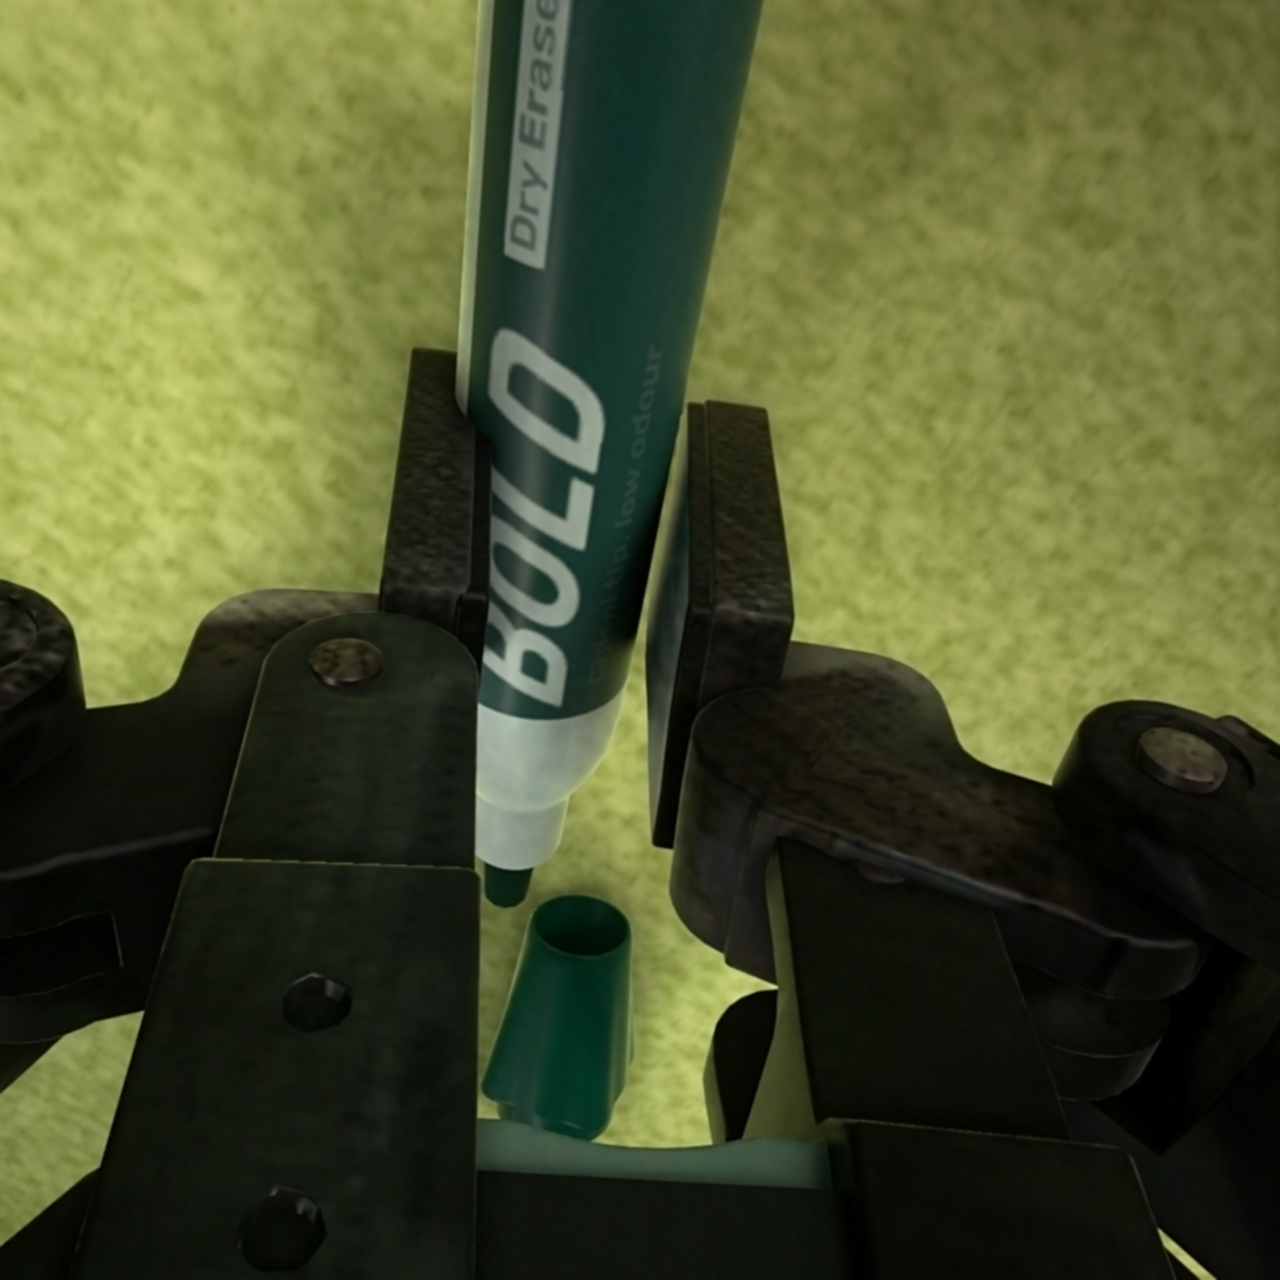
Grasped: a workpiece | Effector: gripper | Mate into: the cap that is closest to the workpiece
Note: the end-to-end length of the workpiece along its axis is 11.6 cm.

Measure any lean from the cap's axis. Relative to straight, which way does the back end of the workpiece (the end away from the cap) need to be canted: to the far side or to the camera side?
Far side
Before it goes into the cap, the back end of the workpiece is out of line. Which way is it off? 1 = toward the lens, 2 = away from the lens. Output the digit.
1
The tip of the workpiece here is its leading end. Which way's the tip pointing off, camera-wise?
Away from the camera.
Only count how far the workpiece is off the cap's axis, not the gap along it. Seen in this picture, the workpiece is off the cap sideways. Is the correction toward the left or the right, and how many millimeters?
Toward the right, 9.0 mm
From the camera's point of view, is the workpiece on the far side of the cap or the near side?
The near side
